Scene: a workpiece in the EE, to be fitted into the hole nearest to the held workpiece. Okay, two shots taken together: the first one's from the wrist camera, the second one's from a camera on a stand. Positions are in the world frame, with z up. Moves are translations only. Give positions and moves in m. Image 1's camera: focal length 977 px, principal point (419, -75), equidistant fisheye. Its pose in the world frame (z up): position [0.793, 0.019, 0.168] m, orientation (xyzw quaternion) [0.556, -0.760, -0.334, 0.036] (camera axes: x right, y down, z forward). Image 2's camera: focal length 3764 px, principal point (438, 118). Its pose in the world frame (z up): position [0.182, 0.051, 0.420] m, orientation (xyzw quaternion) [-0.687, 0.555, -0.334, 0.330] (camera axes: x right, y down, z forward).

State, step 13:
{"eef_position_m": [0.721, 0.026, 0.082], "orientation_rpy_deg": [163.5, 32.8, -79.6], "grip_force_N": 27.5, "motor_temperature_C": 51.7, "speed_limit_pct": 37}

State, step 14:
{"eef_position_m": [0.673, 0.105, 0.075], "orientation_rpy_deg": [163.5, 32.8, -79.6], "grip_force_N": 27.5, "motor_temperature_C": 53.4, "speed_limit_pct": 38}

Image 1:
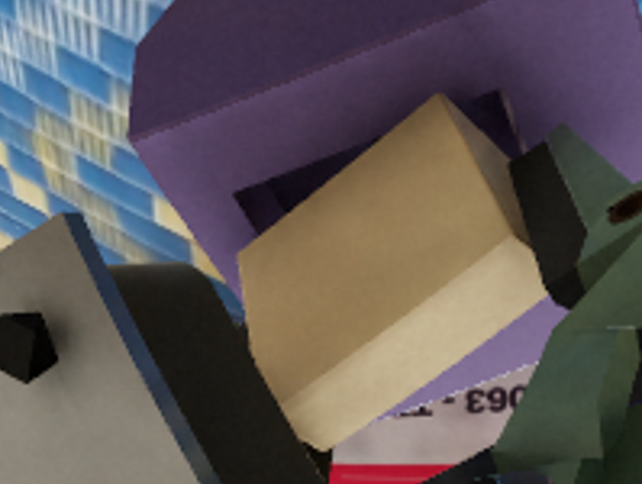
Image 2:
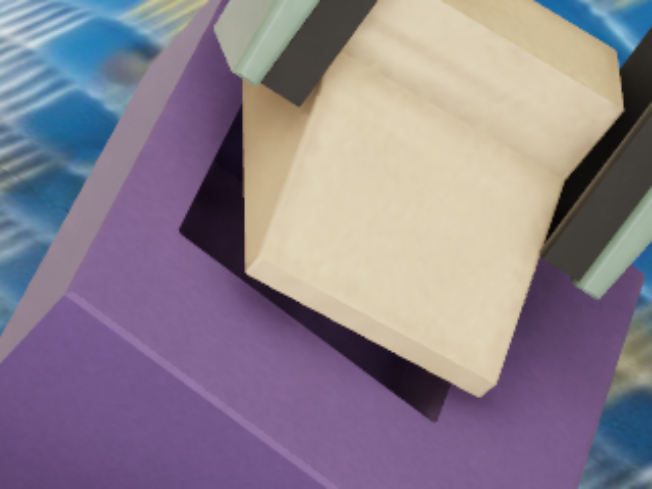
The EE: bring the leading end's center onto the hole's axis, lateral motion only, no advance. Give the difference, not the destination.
[0.000, 0.000, 0.000]
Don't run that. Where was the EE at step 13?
[0.721, 0.026, 0.082]
